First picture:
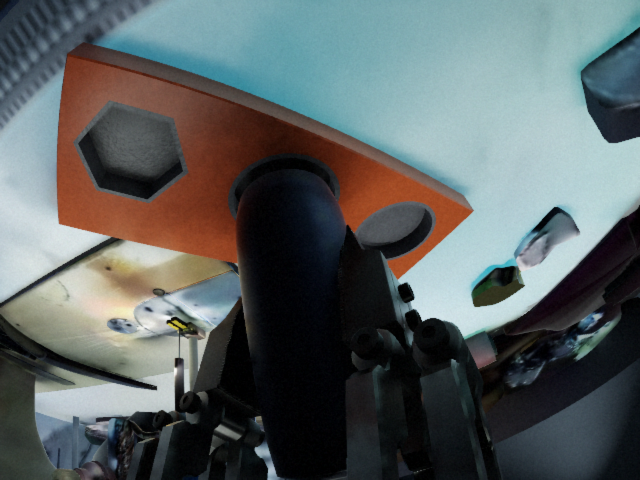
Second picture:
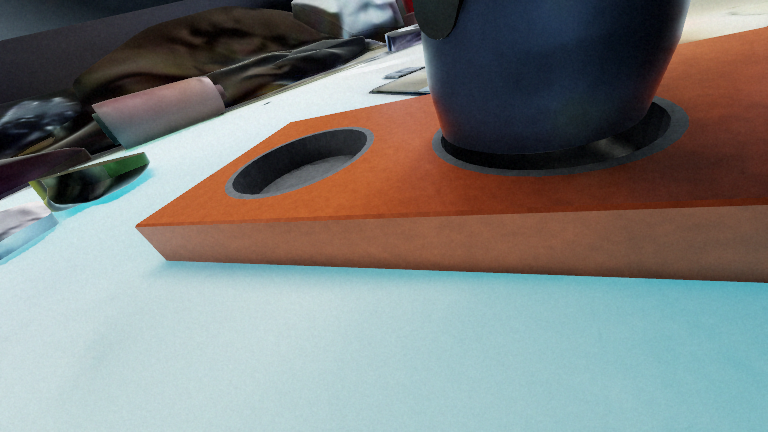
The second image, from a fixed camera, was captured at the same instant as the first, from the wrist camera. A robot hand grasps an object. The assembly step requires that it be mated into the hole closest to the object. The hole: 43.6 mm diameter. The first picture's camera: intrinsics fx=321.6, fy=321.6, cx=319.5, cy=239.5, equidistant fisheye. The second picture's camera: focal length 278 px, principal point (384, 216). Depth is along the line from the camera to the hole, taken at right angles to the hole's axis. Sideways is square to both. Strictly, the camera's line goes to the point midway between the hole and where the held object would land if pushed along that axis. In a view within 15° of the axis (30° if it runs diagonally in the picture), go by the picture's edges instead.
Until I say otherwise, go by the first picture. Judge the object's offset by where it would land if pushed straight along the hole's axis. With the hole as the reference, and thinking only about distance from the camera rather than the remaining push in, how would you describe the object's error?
Further from the camera than the target

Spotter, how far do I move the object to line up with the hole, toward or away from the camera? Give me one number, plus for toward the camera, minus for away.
+2 mm

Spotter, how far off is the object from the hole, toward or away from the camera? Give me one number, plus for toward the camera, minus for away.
-2 mm
